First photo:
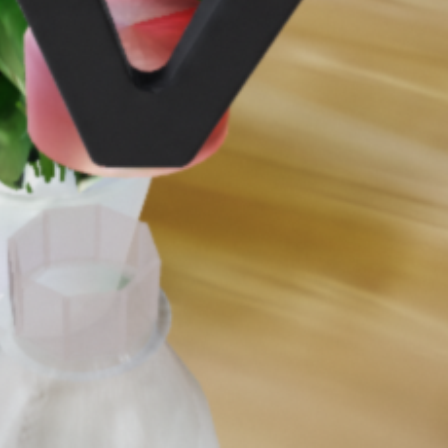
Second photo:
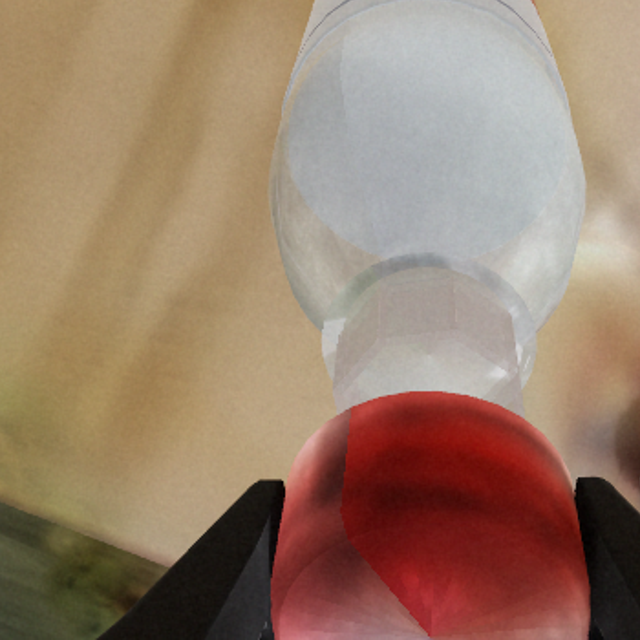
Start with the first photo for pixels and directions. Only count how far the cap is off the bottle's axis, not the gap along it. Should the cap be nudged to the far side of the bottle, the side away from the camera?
No

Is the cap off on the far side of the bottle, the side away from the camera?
Yes

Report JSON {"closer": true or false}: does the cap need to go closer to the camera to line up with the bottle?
{"closer": true}

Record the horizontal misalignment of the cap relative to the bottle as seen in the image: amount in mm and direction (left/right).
7 mm right

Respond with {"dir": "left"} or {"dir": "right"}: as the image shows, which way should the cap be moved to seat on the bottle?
{"dir": "left"}
